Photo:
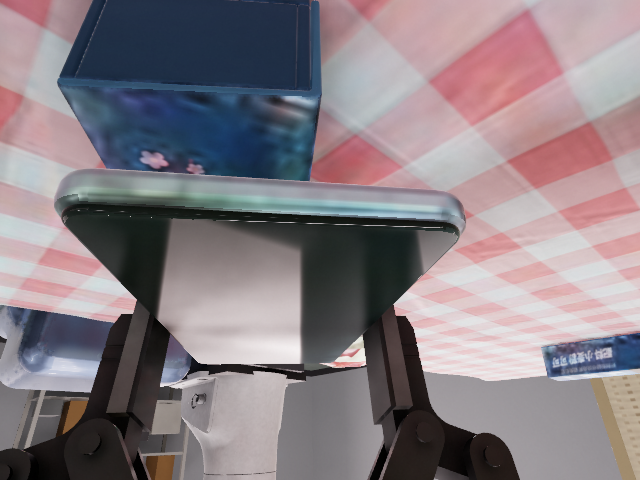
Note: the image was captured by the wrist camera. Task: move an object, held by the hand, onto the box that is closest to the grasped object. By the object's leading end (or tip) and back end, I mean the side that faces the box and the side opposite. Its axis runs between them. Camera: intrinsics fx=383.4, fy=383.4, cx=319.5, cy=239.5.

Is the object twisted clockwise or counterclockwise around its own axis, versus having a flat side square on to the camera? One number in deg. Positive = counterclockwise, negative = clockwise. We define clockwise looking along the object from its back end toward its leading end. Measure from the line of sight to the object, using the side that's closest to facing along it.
0
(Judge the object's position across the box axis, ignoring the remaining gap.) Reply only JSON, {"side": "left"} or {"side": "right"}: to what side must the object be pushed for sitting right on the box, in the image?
{"side": "left"}
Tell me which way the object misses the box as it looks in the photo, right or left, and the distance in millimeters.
Right, 16.9 millimeters
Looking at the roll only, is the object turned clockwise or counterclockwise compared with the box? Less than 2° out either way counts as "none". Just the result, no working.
none
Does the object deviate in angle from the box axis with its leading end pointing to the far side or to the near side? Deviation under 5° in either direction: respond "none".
none
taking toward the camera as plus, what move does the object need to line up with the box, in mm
-4.5 mm
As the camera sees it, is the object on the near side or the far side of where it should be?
the near side
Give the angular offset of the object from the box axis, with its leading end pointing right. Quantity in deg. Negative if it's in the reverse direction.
0
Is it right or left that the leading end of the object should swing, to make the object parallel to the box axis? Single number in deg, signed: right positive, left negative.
0
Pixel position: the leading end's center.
(269, 306)
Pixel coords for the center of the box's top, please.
(226, 256)
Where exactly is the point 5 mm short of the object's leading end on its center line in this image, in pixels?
(269, 320)
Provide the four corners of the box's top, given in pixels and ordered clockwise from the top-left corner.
(36, 79), (321, 99), (290, 315), (191, 314)
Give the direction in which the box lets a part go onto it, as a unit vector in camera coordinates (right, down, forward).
[-0.02, -0.89, 0.46]
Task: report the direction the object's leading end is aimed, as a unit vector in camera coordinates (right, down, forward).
[-0.02, -0.90, 0.44]
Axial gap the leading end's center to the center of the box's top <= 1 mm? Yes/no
No
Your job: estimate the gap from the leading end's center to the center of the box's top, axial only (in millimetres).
20.6 mm
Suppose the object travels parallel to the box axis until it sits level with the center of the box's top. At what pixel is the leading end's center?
(271, 254)
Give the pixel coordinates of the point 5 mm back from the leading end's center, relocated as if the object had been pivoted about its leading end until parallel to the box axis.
(269, 320)
